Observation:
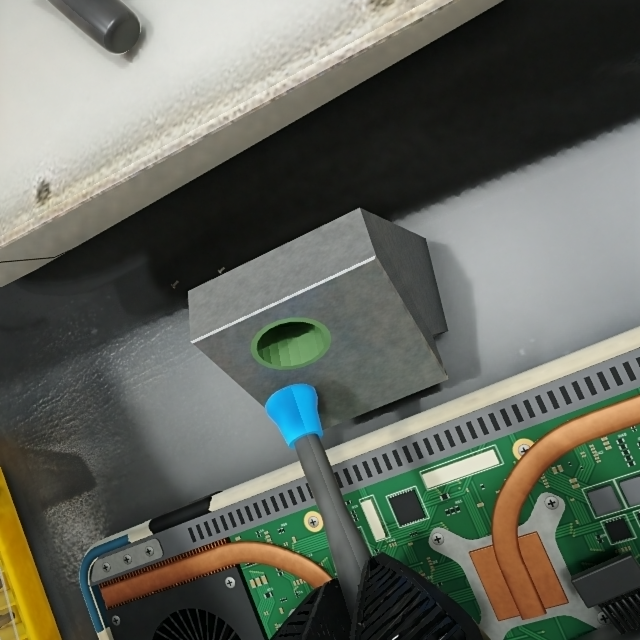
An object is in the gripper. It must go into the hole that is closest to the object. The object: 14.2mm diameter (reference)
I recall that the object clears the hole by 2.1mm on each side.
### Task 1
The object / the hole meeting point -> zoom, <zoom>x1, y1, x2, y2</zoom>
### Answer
<zoom>120, 220, 490, 590</zoom>
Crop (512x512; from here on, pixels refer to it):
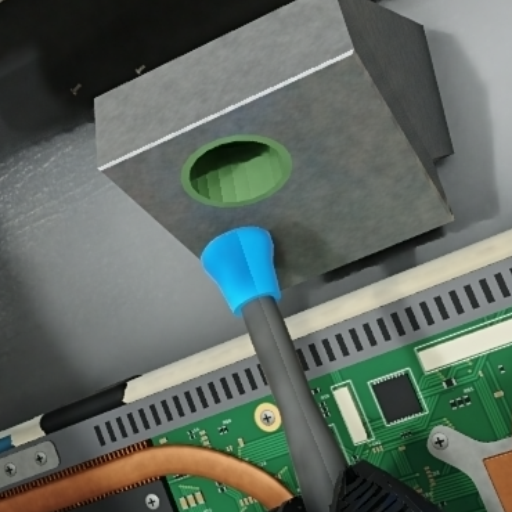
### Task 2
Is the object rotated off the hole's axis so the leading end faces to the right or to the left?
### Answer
left
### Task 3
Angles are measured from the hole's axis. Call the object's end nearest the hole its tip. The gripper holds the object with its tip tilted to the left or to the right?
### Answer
The tip is tilted to the left.
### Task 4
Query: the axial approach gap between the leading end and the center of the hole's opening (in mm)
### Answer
8.3 mm
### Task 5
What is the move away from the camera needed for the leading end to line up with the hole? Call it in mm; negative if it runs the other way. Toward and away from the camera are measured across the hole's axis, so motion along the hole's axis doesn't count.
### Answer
-11.4
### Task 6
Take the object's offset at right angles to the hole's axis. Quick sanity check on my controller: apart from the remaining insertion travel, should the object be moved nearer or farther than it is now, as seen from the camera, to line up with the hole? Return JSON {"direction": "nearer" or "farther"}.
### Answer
{"direction": "nearer"}
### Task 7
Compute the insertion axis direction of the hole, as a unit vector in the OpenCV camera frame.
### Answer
[-0.17, -0.74, 0.65]
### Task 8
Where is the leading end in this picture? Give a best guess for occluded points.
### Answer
[233, 243]
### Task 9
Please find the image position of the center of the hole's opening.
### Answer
[237, 172]
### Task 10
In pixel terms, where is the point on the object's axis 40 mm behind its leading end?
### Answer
[309, 438]
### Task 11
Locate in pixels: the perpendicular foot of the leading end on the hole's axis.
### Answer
[243, 206]
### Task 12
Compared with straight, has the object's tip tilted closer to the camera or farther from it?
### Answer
Closer to the camera.
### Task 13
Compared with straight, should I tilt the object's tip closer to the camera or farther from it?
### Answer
Farther from the camera.
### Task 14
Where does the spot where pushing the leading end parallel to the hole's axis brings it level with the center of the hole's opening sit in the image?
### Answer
[228, 209]
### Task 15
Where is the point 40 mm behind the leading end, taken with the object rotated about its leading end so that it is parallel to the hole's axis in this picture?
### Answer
[266, 438]
